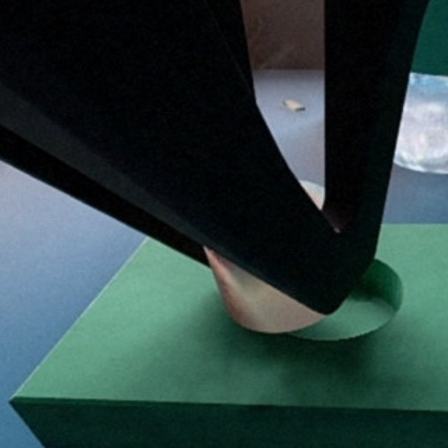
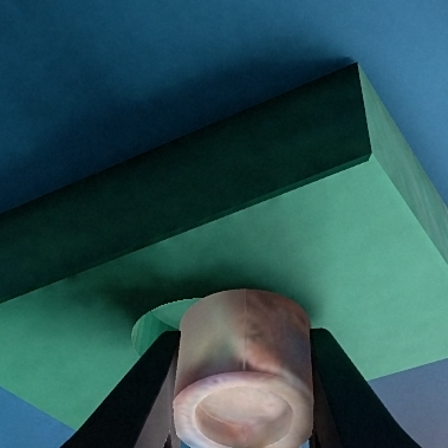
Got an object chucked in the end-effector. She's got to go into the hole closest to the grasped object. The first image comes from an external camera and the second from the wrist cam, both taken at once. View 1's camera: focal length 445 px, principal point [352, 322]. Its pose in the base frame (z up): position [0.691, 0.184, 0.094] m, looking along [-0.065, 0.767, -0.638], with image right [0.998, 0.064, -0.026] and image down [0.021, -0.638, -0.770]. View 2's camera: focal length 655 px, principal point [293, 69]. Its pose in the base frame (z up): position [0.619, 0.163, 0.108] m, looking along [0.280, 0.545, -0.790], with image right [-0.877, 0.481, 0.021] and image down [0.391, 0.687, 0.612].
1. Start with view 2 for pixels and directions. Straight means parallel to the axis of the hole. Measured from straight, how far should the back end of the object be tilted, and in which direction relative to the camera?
5°, away from the camera
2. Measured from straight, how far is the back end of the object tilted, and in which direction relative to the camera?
5°, toward the camera
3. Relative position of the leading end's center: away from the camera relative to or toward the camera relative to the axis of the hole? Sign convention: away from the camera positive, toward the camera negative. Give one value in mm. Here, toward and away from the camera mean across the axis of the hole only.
-6.0
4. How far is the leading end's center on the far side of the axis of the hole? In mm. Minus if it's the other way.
-6.0
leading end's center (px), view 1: [284, 289]
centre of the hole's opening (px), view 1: [330, 289]
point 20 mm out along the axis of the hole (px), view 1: [322, 183]
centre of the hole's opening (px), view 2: [211, 343]
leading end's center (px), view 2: [245, 331]
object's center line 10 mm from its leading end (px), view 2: [244, 388]
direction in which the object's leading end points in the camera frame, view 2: [-0.03, -0.54, 0.84]
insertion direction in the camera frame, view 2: [-0.02, -0.61, 0.79]
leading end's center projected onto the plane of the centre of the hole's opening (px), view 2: [246, 325]
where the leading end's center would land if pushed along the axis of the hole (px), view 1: [285, 294]
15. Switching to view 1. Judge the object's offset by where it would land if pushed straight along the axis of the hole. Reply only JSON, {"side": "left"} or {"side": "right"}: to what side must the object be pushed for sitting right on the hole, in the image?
{"side": "right"}
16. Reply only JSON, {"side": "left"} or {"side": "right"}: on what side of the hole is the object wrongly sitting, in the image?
{"side": "left"}
